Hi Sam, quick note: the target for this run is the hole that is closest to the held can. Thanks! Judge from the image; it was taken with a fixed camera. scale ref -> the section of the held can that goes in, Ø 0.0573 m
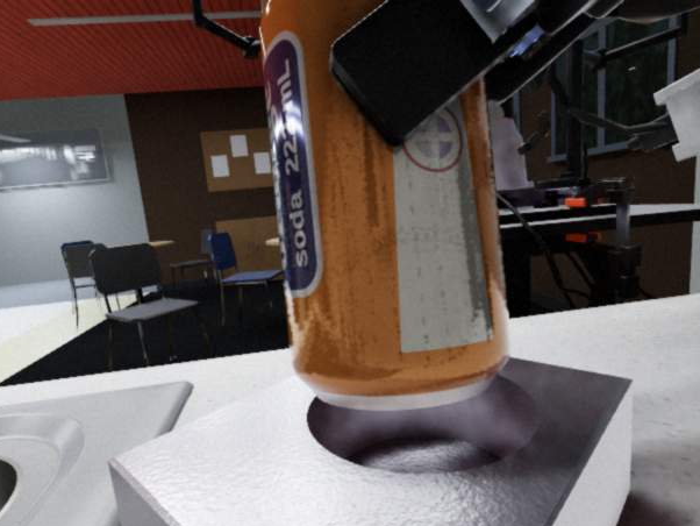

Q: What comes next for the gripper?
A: Tilt the held can's back end 10° toward the camera, pivoting on its lower end. Shift the held can 3.9 mm right and 2.2 mm away from the camera. Then guide it straight in.
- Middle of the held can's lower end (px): [401, 384]
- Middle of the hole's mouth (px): [417, 403]
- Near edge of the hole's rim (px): [424, 474]
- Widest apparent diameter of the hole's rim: 233 px
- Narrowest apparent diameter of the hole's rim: 112 px
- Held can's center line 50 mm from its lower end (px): [382, 199]
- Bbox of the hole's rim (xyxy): [306, 361, 539, 473]
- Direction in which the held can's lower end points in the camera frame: [0.10, 0.99, 0.00]
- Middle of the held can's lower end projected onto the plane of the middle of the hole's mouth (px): [403, 407]
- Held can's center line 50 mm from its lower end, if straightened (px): [387, 195]
